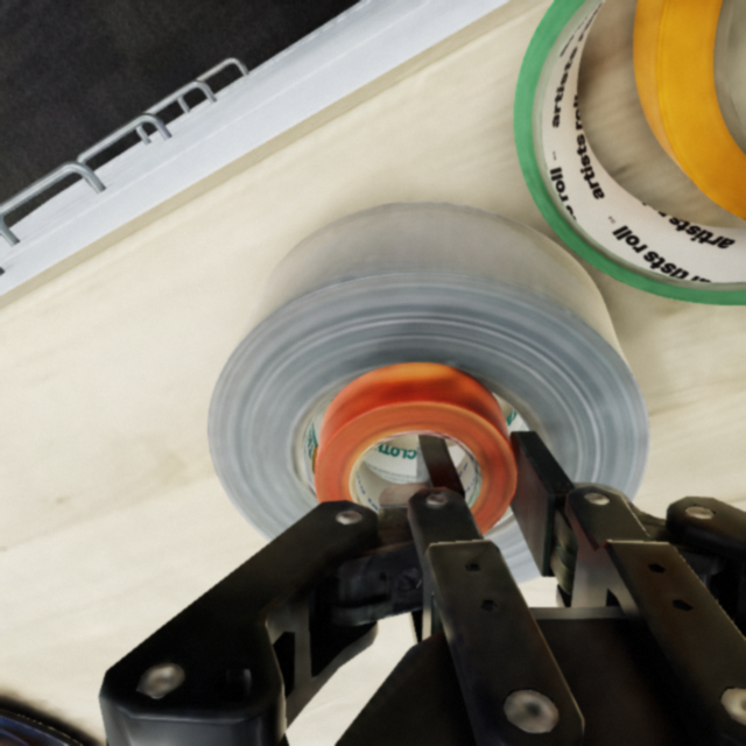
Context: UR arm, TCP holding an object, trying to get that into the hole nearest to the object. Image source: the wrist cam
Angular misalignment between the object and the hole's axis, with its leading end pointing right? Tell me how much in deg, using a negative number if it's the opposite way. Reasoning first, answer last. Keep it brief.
Leading end at [412, 441]
10 mm back along its center line: [415, 463]
If it were straight, that would be at [411, 466]
The difference has a component of 3.9 px right
At about 3.63 px/mm, that's 3.9 / 3.63 = 1.1 mm
Its back end leans asin(1.1 / 10) = 6° that way, so its leading end points left
So: -6

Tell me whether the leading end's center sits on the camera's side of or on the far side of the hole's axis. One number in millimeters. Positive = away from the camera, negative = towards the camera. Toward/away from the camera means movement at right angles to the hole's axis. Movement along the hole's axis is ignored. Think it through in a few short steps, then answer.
Leading end at [412, 441], hole at [418, 466]
Gap along the axis ≈ 9.1 mm
Pushed straight in, it lands at [414, 420]
Its miss has a component of 45.2 px towards the camera
Scale that way ≈ 2.35 px/mm
Offset = 45.2 / 2.35 = 19.2 mm
So: -19.2

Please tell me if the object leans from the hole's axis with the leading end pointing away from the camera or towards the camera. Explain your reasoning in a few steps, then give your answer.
Leading end at [412, 441]
10 mm back along its center line: [415, 463]
If it were straight, that would be at [411, 466]
The difference has a component of 2.8 px towards the camera
At about 2.57 px/mm, that's 2.8 / 2.57 = 1.1 mm
Its back end leans asin(1.1 / 10) = 6° that way, so its leading end points away from the camera
So: Away

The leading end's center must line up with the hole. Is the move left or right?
Right
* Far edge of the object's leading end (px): [410, 511]
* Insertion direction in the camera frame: [0.10, -0.60, 0.80]
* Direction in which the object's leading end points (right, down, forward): [-0.01, -0.51, 0.86]
